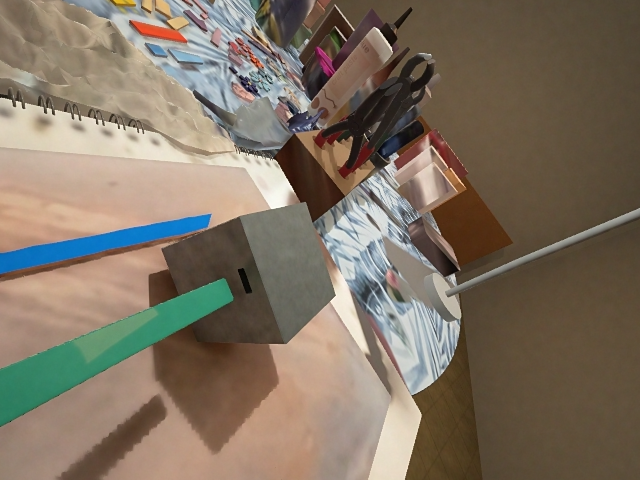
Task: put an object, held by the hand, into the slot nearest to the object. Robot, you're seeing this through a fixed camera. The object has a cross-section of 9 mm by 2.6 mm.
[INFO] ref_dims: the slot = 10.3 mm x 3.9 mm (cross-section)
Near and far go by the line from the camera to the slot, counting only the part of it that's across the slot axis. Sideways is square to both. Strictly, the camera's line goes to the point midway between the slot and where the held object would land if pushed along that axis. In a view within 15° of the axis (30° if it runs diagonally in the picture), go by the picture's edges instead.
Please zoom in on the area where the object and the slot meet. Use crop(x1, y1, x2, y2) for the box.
crop(150, 230, 270, 350)
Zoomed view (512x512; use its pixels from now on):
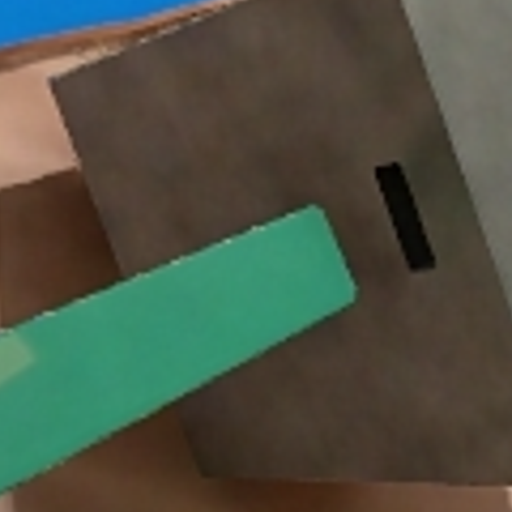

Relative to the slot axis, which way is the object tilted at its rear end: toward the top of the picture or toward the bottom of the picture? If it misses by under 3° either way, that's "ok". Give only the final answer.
ok

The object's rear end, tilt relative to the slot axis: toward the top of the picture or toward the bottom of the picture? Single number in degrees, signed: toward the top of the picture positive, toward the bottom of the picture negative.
1.3

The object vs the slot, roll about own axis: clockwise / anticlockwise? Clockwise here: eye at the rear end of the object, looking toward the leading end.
Anticlockwise

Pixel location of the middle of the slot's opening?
[405, 218]

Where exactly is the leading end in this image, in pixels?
[333, 254]

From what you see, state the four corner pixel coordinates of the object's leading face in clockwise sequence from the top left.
[300, 212], [320, 201], [366, 296], [345, 306]

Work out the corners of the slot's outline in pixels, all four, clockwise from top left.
[372, 167], [400, 161], [438, 269], [410, 273]

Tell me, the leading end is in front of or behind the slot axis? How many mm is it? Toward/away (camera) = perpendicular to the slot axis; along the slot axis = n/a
2 mm behind

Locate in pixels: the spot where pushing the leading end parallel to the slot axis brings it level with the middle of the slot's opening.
[389, 225]

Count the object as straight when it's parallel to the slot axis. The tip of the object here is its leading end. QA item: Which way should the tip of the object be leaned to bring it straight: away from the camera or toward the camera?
The tip should be leaned 11.9° toward the camera.

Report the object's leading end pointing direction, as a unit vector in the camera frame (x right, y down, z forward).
[0.34, -0.14, 0.93]

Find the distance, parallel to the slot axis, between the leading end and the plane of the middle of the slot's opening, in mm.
6 mm

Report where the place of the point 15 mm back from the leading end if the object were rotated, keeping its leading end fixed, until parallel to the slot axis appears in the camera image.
[170, 337]

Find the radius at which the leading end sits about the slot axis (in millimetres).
2
